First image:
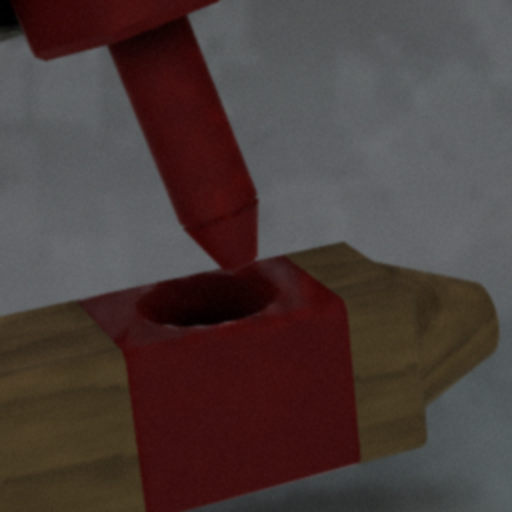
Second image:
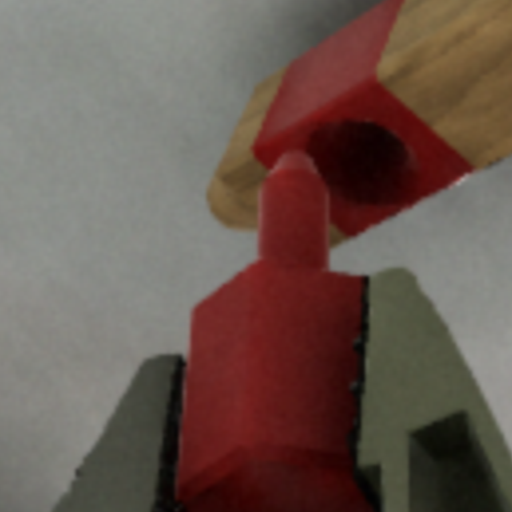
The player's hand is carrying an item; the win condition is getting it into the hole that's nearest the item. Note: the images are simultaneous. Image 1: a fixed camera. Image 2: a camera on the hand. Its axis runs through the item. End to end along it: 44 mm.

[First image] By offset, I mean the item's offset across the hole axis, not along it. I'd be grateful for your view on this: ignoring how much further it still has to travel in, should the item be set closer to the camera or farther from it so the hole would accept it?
farther

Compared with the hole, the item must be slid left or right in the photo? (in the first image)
Left

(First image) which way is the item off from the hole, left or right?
right

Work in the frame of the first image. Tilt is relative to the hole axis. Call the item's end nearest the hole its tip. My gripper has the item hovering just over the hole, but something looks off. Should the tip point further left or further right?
Further left.

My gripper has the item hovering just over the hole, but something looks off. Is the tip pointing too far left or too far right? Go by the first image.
Too far right.

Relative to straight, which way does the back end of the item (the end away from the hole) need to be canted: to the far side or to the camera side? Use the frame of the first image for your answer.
Camera side

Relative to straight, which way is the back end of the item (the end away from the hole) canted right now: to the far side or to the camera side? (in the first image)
Far side

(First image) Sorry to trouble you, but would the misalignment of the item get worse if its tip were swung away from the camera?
No
